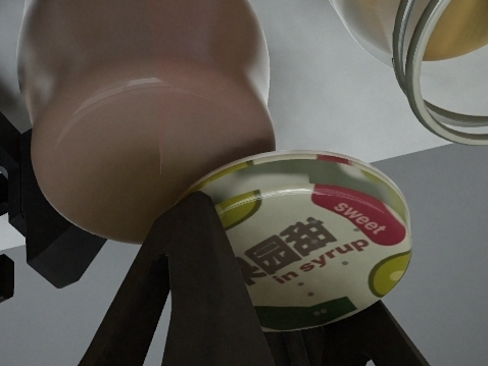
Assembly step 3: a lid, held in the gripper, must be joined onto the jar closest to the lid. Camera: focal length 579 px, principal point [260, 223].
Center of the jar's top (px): [160, 175]
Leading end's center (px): [285, 238]
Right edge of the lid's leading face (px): [408, 223]
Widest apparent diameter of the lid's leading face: 249 px
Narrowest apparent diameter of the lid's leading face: 155 px
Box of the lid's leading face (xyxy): [162, 146, 408, 304]
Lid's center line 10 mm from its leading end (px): [290, 272]
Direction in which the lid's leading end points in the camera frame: [-0.08, -0.76, 0.64]
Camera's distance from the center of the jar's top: 12.8 cm
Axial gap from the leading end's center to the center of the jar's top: 7.6 mm
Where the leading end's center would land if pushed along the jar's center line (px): [279, 215]
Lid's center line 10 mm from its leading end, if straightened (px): [295, 271]
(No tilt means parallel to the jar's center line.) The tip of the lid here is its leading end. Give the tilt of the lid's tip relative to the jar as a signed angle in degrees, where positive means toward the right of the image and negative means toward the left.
+7°
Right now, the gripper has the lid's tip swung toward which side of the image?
Right
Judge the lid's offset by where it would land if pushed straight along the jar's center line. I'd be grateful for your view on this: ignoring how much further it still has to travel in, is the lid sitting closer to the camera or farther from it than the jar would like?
farther
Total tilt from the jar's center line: 7°
